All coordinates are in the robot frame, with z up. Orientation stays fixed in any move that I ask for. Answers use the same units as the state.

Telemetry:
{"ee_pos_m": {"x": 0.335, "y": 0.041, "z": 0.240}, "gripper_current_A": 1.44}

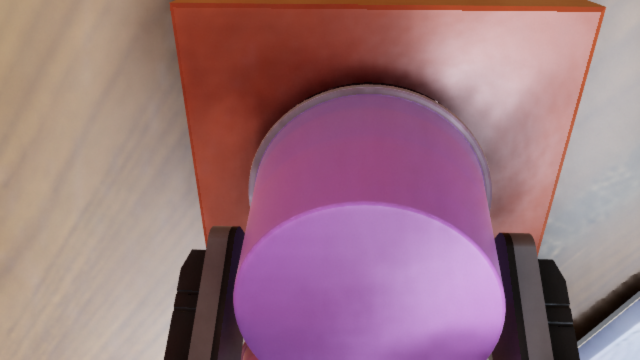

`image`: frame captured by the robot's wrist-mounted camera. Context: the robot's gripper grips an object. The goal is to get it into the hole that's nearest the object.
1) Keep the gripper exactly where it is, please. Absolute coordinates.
{"x": 0.335, "y": 0.041, "z": 0.240}
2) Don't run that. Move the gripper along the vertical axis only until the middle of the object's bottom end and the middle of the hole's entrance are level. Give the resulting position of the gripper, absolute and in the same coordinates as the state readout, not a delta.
{"x": 0.335, "y": 0.041, "z": 0.229}
